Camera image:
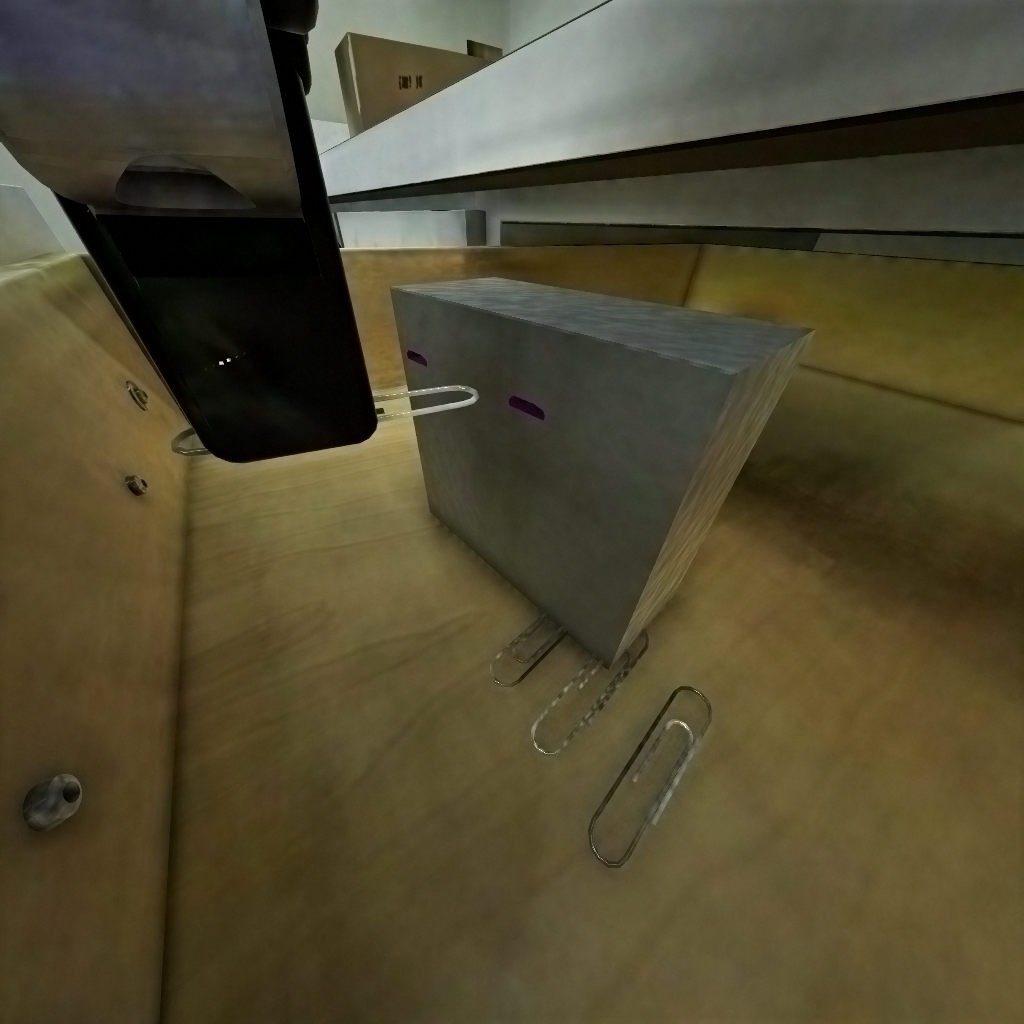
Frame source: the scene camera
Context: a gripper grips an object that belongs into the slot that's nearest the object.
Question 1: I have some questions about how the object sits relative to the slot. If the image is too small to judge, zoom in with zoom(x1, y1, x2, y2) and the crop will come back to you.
zoom(300, 210, 600, 510)
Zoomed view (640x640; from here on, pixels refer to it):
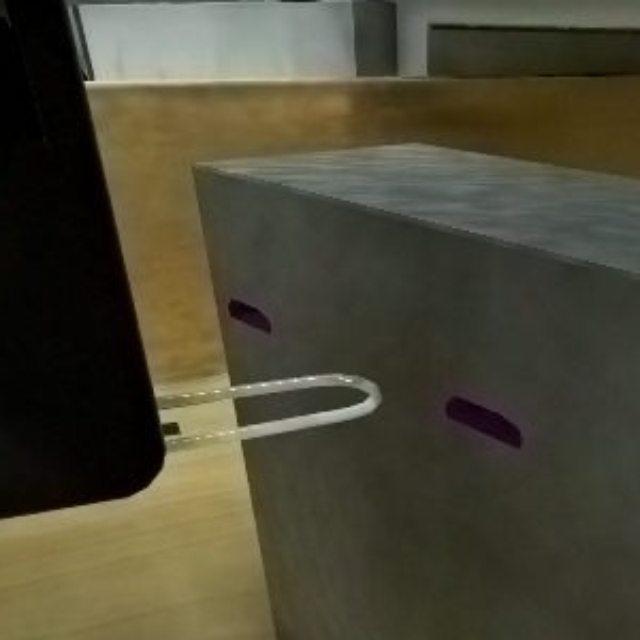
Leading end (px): [379, 388]
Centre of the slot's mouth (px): [482, 419]
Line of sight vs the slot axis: 49°
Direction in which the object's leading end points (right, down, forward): [0.90, -0.27, 0.34]
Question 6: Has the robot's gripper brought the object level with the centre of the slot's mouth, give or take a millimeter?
No
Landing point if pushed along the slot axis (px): [491, 353]
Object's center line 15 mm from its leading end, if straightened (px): [229, 435]
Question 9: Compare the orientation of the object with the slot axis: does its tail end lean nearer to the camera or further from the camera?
Further
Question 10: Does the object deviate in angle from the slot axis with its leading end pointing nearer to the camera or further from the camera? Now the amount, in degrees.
Nearer, 15°
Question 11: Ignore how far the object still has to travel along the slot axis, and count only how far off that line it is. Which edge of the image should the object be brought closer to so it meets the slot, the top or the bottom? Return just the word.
bottom
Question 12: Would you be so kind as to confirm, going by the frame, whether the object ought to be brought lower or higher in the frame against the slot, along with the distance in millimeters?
Lower, 5.9 mm
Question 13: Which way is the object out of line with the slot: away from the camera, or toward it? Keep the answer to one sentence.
It is out of line toward the camera.
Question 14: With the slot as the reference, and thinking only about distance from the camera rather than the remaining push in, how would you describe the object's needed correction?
Further from the camera
